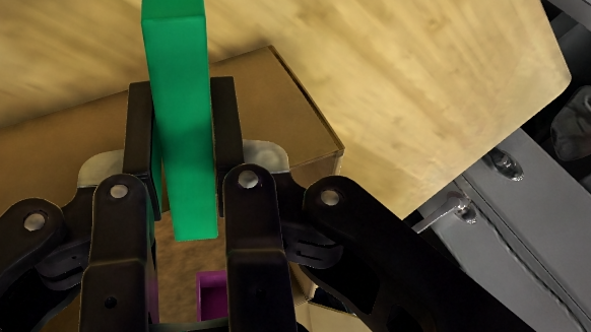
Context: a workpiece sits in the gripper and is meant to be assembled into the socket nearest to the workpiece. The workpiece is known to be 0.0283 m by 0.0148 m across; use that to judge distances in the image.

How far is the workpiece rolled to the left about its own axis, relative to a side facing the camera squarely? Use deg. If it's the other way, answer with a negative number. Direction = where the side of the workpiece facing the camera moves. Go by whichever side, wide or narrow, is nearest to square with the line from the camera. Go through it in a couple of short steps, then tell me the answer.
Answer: Across its leading end, its midline runs from [174, 208] to [215, 205]
Square to the camera, that would run from [174, 209] to [215, 204]
So it's rolled about 2° to the left
Answer: 2

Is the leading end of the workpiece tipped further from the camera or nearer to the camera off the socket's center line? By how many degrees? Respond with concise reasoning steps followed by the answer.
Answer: Leading end at [194, 207]
50 mm back along its center line: [184, 106]
If it were straight, that would be at [184, 113]
The difference has a component of 6.8 px further from the camera
At about 2.45 px/mm, that's 6.8 / 2.45 = 2.8 mm
Its tail end leans asin(2.8 / 50) = 3° that way, so its leading end points nearer to the camera
Answer: 3 degrees nearer

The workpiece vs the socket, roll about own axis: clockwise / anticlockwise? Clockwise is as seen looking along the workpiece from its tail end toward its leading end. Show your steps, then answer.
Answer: Across its leading end, its midline runs from [174, 208] to [215, 205]
Matched to the socket, that would run from [174, 208] to [215, 206]
So it's rolled about 2° anticlockwise
Answer: Anticlockwise

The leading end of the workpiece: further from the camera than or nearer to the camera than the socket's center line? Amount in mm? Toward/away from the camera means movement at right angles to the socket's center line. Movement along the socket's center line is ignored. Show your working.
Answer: Leading end at [194, 207], socket at [216, 304]
Gap along the axis ≈ 82.3 mm
Pushed straight in, it lands at [204, 302]
Its miss has a component of 3.7 px further from the camera
Scale that way ≈ 2.05 px/mm
Offset = 3.7 / 2.05 = 1.8 mm
Answer: 1.8 mm further

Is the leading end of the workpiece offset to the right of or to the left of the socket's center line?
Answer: Left

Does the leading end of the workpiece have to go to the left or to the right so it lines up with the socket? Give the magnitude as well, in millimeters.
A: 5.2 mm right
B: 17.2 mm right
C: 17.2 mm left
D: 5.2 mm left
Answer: A
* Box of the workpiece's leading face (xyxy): [173, 175, 218, 242]
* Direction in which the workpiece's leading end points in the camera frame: [0.03, 0.72, 0.69]
